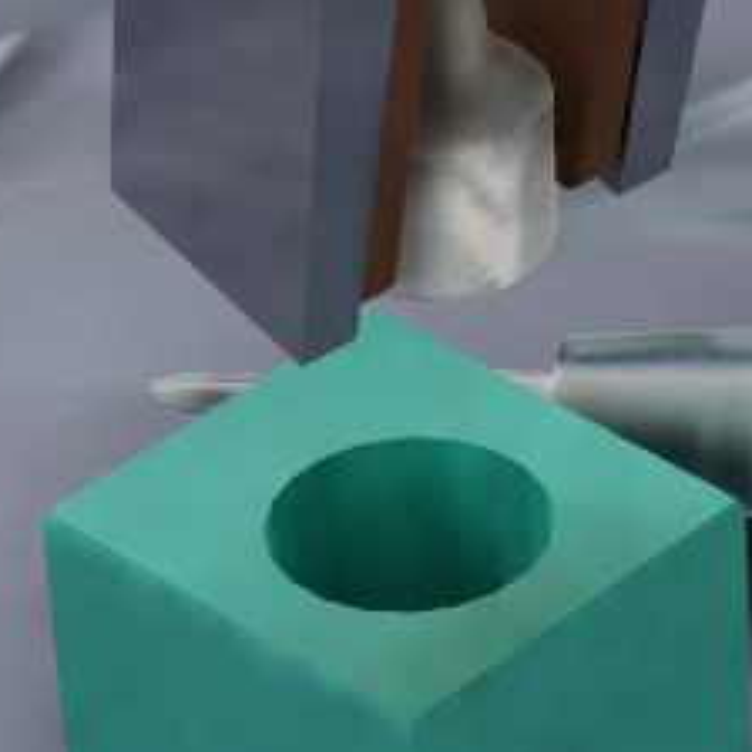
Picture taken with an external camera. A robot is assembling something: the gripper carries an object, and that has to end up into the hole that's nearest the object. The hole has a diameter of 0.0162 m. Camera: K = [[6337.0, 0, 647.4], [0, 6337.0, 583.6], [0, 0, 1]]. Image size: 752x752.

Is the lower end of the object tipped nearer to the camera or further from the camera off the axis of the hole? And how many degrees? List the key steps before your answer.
Lower end at (434, 232)
10 mm back along its center line: (428, 74)
If it were straight, that would be at (425, 75)
The difference has a component of 0.6 px further from the camera
At about 10.41 px/mm, that's 0.6 / 10.41 = 0.1 mm
Its back end leans asin(0.1 / 10) = 1° that way, so its lower end points nearer to the camera
=> 1 degree nearer

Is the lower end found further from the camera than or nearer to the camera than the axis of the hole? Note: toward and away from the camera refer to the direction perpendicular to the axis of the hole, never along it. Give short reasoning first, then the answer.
Lower end at (434, 232), hole at (409, 523)
Gap along the axis ≈ 22.2 mm
Pushed straight in, it lands at (454, 561)
Its miss has a component of 41.0 px nearer to the camera
Scale that way ≈ 10.84 px/mm
Offset = 41.0 / 10.84 = 3.8 mm
=> Nearer

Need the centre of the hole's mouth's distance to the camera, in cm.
35.5 cm

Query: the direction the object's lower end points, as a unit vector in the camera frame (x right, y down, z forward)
[0.01, 0.80, 0.61]

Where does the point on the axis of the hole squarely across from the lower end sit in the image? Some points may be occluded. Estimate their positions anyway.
(388, 195)
